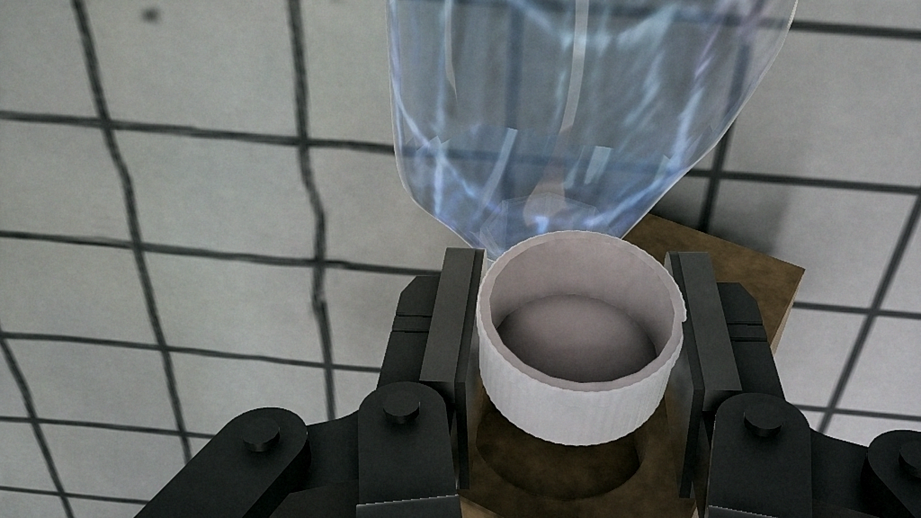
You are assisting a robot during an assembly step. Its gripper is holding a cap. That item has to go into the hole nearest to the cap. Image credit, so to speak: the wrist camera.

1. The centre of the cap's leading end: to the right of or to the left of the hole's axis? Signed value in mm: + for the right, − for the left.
0.6
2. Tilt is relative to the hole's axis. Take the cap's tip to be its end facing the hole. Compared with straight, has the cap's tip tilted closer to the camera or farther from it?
Farther from the camera.
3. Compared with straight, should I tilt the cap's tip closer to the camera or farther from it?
Closer to the camera.
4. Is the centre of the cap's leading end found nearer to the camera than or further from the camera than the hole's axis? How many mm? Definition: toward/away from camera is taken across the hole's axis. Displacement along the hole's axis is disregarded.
1.9 mm nearer
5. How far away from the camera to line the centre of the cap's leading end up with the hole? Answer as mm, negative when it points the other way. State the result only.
1.9
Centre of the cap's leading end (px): [571, 367]
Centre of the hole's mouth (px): [559, 424]
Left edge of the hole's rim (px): [472, 409]
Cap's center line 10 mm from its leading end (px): [577, 331]
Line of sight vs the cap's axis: 35.3°
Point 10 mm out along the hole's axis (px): [565, 387]
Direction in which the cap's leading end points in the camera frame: [0.00, 0.66, 0.75]
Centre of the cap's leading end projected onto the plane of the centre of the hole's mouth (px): [561, 433]
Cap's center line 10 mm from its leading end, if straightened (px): [578, 324]
